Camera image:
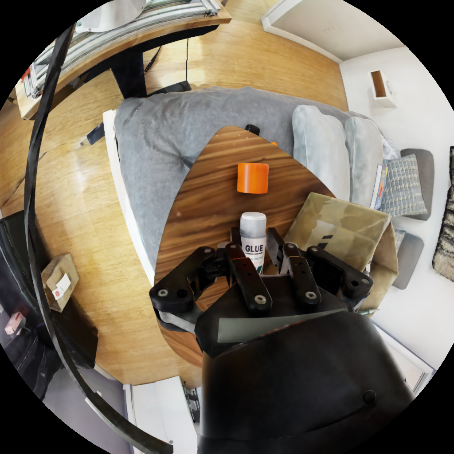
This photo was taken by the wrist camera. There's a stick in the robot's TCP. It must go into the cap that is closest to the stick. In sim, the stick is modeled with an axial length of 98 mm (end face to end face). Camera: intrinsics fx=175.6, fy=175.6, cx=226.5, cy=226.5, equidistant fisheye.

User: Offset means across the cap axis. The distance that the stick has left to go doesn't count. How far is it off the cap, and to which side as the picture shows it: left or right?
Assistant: 2.4 mm to the right

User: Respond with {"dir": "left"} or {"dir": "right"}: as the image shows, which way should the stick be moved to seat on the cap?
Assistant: {"dir": "left"}

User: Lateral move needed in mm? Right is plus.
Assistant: -2.4 mm
